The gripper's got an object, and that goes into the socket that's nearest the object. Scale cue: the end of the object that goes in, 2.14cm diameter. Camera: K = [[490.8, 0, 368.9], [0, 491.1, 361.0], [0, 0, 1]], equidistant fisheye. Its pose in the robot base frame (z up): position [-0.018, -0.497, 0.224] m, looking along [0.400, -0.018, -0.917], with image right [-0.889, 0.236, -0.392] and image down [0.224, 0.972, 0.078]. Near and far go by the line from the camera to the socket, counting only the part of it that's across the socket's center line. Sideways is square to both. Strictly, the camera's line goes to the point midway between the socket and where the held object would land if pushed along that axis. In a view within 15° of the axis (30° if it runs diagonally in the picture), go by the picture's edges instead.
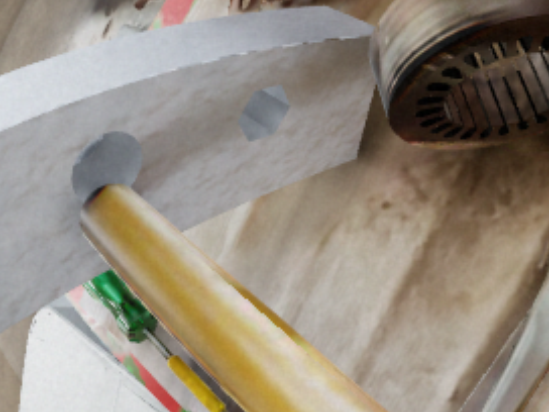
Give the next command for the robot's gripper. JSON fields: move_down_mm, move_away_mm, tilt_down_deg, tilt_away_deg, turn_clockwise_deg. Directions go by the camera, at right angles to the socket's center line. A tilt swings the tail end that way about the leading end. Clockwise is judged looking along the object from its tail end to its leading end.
{"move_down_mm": -9.2, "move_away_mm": -5.4, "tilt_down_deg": 1, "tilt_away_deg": -1, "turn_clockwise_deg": 0}
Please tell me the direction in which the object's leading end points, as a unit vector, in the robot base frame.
[0.60, -0.80, 0.03]
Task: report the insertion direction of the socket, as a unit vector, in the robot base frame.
[0.60, -0.80, 0.00]
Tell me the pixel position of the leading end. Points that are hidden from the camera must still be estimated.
(104, 208)
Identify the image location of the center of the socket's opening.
(107, 169)
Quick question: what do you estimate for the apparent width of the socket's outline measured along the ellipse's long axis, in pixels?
82 px
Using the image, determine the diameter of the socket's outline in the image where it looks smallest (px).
60 px
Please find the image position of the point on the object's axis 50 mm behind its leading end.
(191, 299)
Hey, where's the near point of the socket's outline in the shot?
(86, 144)
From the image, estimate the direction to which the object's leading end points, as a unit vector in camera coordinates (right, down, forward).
[-0.73, -0.64, 0.23]
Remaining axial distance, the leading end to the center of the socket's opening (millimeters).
7.0 mm
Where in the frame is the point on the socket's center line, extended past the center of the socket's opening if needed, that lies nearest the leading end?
(116, 178)
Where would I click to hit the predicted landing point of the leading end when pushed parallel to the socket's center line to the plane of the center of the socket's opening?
(95, 198)
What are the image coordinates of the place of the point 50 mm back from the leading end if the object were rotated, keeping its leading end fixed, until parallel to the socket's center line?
(187, 300)
